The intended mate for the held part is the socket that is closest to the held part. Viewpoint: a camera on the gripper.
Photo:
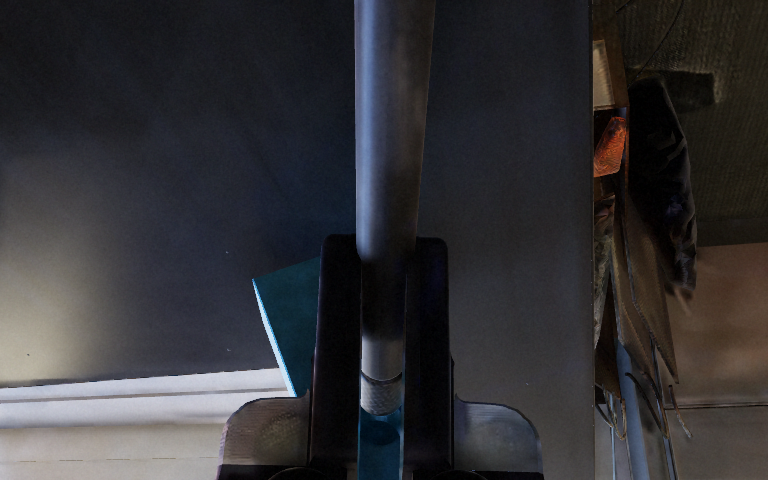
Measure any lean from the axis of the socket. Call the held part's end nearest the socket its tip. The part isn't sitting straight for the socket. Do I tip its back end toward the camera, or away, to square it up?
Toward
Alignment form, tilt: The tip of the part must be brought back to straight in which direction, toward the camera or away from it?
The tip must be brought back 8° away from the camera.
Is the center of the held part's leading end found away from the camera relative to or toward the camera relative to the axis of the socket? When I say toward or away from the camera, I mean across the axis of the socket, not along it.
away
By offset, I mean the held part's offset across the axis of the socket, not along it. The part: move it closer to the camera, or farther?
Closer
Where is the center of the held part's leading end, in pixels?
(380,398)
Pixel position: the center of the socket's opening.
(378,422)
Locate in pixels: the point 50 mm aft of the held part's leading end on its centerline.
(385,248)
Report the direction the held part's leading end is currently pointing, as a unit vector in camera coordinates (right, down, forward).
[-0.02, 0.62, 0.79]
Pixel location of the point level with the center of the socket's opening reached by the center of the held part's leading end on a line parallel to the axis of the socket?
(379,407)
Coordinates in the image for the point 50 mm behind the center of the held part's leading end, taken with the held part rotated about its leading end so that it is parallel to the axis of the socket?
(385,286)
